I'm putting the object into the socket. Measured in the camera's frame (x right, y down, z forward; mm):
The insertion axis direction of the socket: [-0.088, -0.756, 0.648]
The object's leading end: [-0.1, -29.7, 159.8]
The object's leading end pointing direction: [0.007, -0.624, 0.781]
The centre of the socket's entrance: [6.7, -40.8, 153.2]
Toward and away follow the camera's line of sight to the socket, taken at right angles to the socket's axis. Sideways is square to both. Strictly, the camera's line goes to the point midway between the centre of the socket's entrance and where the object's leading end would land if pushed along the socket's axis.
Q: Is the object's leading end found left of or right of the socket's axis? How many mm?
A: 8.8 mm left
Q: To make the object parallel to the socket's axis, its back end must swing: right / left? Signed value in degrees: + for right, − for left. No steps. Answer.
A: 3.7
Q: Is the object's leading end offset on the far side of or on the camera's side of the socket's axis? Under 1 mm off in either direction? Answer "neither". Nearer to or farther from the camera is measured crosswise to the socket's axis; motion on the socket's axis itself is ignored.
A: far side
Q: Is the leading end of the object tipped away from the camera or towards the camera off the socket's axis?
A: away
